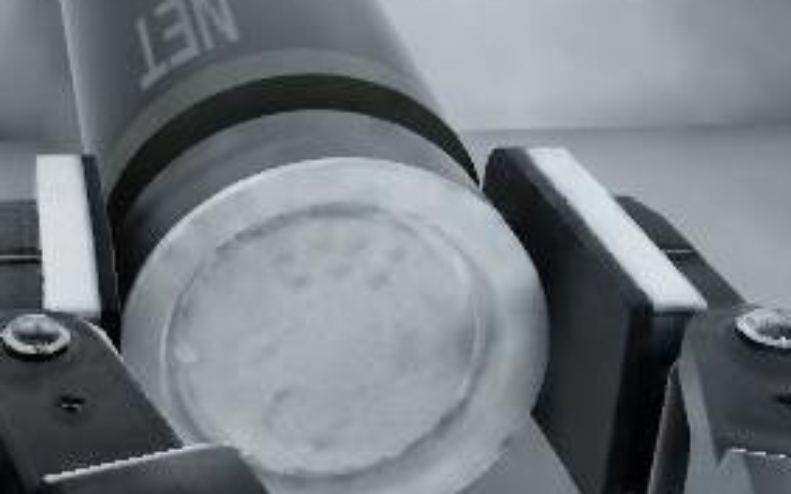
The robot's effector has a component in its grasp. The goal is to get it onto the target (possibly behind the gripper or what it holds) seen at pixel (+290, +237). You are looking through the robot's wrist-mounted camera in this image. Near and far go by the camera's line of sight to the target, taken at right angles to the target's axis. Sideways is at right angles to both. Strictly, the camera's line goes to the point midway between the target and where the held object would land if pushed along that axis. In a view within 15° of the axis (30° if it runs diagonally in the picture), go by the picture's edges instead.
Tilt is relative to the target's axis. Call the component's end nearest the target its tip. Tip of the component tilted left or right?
Left

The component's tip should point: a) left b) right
b

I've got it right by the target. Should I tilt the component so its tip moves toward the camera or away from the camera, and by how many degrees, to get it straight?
Tip toward the camera, 9°

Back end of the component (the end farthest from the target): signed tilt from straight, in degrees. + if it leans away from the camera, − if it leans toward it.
-9°

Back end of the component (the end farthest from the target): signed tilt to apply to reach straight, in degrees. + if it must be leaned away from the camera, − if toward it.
9°
